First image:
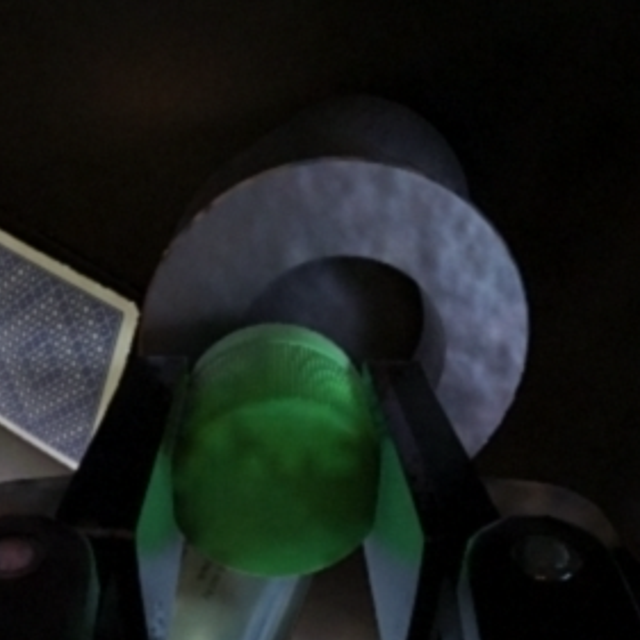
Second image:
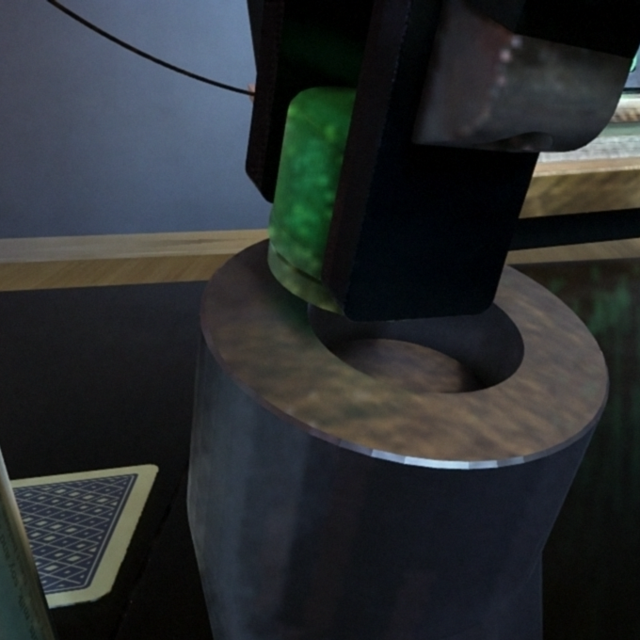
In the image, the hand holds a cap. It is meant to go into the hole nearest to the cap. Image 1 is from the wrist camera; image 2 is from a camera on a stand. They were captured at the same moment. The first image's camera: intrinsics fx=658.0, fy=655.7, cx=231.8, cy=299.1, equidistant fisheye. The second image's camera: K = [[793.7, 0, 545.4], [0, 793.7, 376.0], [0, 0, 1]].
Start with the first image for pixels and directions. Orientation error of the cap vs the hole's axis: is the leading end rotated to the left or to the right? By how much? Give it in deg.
0 degrees
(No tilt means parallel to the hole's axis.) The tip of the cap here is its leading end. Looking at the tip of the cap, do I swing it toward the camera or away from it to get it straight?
Toward
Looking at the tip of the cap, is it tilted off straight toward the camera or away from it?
Away
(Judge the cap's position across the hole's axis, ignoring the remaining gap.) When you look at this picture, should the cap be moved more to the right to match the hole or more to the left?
right
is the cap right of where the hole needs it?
no
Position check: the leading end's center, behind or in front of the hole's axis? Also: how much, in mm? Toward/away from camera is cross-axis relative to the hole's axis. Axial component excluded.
behind, 4.0 mm
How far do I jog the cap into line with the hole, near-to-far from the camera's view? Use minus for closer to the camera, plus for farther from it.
-4.0 mm
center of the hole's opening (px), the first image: (340, 360)
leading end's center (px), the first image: (274, 405)
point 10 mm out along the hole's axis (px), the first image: (349, 393)
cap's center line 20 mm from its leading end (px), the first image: (276, 486)
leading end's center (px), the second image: (359, 273)
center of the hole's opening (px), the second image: (419, 324)
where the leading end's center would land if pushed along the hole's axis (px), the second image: (356, 291)
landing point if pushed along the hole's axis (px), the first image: (273, 396)
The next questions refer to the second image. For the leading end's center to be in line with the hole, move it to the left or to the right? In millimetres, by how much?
right, 9.7 mm
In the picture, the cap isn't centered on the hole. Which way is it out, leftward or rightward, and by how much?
Leftward, 9.7 mm
